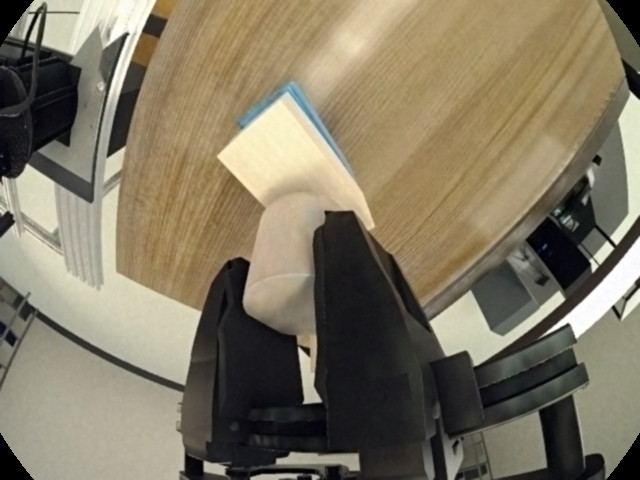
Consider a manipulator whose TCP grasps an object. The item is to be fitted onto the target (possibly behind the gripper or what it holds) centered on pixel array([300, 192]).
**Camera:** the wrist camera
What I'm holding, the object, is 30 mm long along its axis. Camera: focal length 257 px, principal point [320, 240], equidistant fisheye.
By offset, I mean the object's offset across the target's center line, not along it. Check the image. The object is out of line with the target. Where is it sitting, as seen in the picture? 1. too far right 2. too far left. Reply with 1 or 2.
1
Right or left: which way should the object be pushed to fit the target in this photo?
It should be pushed to the left.
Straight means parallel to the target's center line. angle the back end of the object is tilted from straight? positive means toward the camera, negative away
-5°
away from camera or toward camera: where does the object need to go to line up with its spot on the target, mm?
toward camera, 5.0 mm
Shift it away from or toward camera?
Toward
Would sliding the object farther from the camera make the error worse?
Yes
